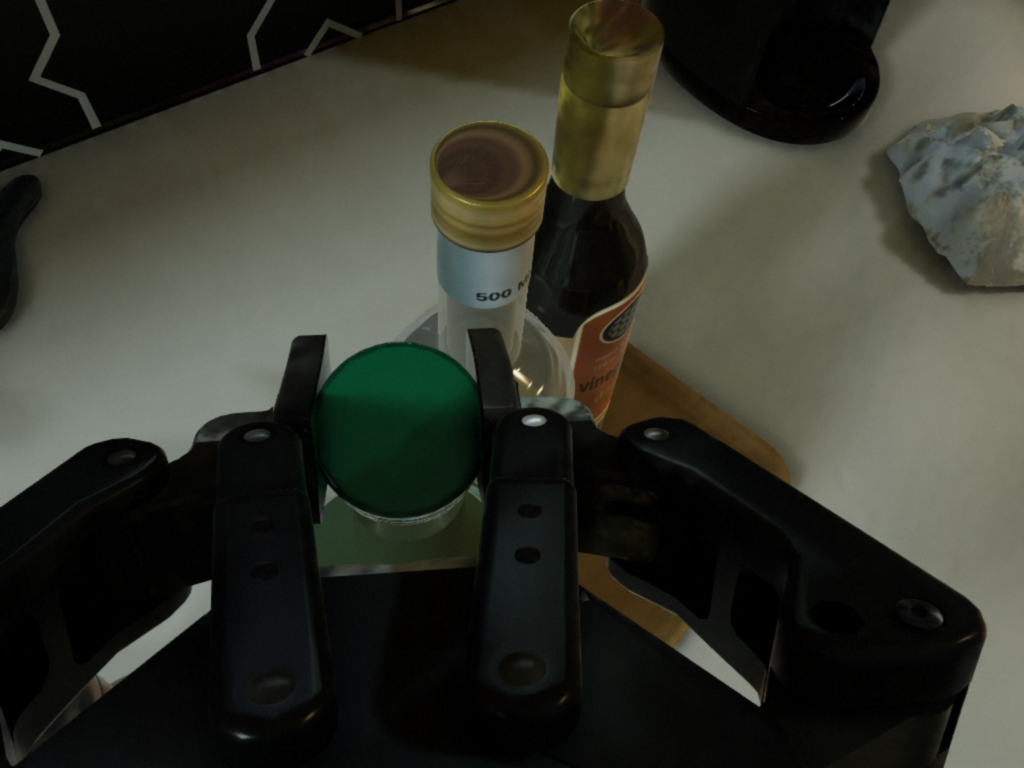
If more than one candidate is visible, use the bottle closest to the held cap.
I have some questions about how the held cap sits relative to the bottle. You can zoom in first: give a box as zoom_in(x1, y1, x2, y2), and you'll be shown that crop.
zoom_in(220, 280, 550, 610)
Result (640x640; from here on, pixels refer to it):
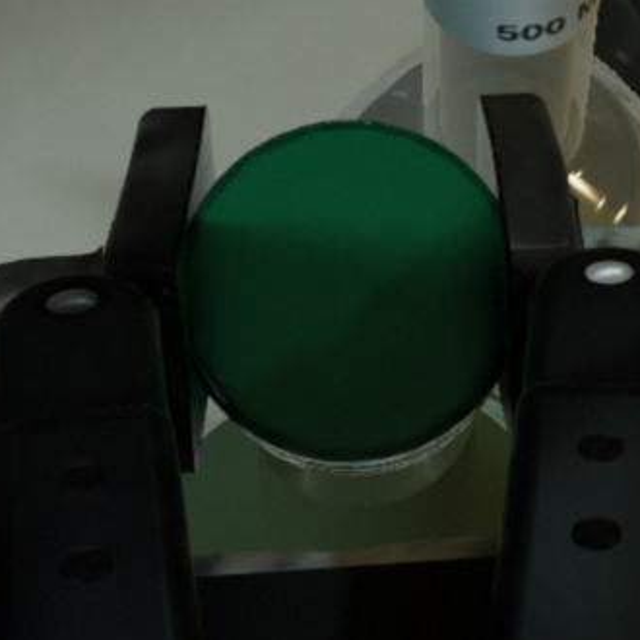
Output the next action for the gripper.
Swing the held cap's tail end 20° away from the camera, pivoting on its leading end. Then push it straight on.
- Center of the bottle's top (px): (362, 399)
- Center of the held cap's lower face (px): (355, 322)
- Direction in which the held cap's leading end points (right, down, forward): [-0.10, 0.20, 0.97]
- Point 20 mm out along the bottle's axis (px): (355, 314)
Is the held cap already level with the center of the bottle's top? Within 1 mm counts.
No
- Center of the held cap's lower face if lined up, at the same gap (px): (356, 321)
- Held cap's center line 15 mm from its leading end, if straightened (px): (348, 248)
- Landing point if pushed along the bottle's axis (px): (361, 400)
